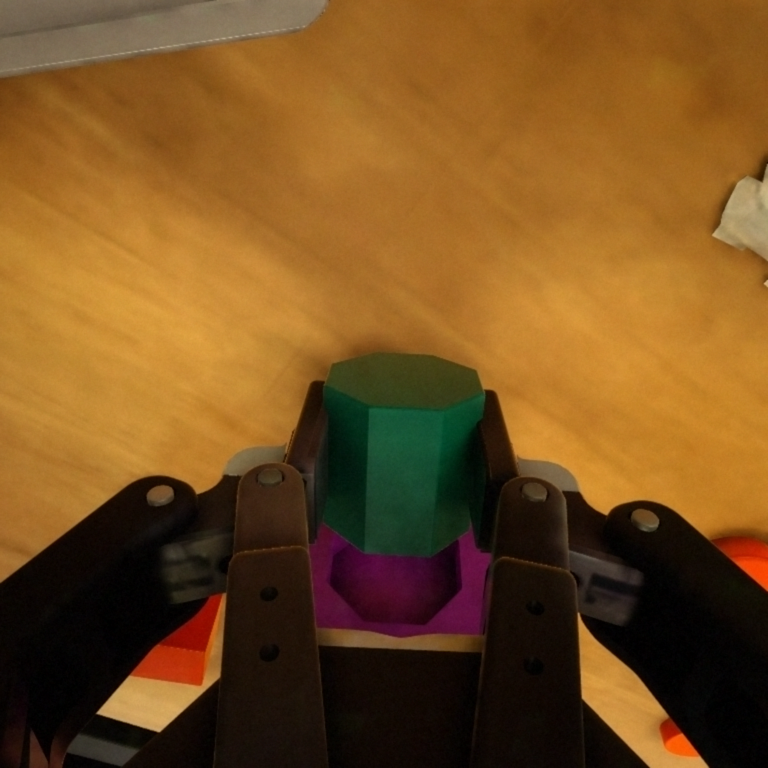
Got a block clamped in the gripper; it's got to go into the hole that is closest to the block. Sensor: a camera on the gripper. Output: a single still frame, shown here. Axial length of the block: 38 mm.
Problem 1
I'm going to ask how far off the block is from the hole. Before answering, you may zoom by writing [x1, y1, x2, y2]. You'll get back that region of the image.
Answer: [180, 240, 620, 680]
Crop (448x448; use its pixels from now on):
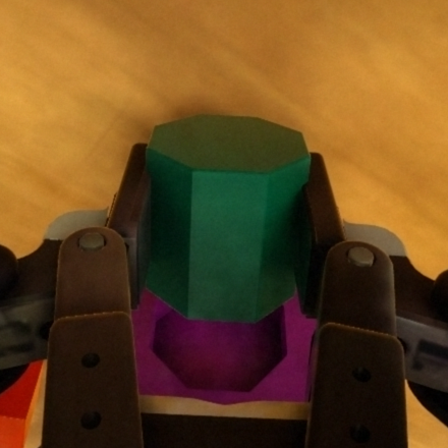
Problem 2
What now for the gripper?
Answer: Tilt the block's back end 16° to the near side, pivoting on its leading end. Then push it straight in.
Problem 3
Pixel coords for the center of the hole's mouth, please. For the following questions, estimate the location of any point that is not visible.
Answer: (219, 326)
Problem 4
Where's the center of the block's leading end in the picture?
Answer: (221, 275)
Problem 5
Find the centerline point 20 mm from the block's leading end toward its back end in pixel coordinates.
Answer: (225, 207)
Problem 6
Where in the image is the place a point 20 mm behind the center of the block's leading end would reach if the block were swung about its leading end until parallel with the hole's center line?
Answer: (225, 221)
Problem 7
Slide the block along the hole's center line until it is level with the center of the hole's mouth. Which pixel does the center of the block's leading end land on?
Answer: (218, 324)
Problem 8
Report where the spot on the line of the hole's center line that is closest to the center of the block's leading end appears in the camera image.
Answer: (223, 277)
